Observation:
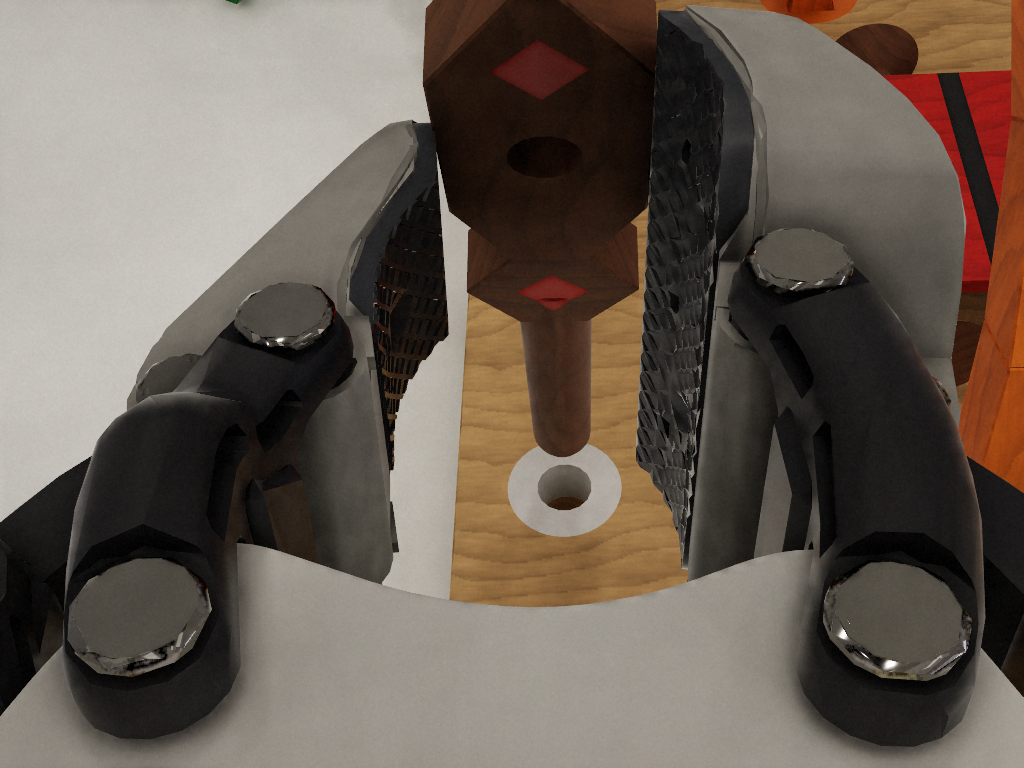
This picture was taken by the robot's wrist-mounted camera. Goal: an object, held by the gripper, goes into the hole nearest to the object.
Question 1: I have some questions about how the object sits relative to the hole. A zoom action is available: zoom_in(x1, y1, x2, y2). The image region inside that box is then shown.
zoom_in(360, 260, 710, 610)
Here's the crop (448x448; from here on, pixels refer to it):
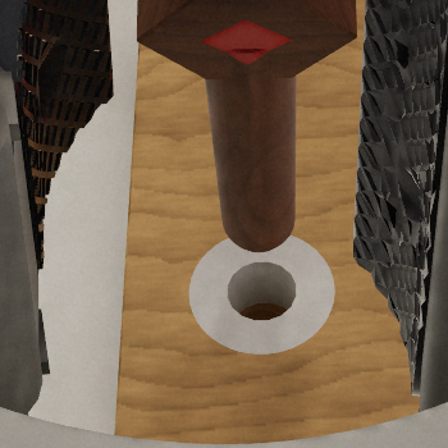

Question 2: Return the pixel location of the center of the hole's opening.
[261, 290]

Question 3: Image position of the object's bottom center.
[259, 225]

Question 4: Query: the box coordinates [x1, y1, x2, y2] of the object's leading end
[227, 196, 290, 255]

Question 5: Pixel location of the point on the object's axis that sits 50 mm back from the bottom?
[251, 90]

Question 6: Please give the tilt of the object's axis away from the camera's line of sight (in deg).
19.4 degrees

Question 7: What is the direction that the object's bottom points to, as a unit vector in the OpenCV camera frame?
[0.06, 0.37, 0.93]

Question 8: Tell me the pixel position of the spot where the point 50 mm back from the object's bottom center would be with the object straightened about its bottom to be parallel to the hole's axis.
[243, 1]

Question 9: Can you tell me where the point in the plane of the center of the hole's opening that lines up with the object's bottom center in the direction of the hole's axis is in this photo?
[264, 305]

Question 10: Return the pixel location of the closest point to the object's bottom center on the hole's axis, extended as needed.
[255, 210]

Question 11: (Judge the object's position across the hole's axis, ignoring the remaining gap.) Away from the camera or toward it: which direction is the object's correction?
Away from the camera.

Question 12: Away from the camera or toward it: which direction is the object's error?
Toward the camera.

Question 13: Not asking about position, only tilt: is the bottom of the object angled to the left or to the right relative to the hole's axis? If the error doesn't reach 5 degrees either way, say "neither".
neither

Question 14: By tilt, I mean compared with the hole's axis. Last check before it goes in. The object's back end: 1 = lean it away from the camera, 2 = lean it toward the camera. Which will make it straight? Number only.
1

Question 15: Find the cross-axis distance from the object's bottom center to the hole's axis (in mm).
3 mm
